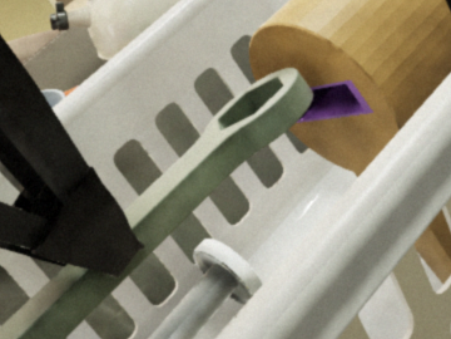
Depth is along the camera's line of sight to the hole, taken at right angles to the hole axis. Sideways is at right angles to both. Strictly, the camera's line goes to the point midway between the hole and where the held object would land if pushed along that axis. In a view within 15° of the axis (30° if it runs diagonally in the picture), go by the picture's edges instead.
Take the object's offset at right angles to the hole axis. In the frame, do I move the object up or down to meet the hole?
down
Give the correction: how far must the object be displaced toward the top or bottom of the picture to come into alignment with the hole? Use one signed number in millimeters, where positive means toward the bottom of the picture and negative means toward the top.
+12.1 mm
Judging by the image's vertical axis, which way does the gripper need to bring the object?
Down
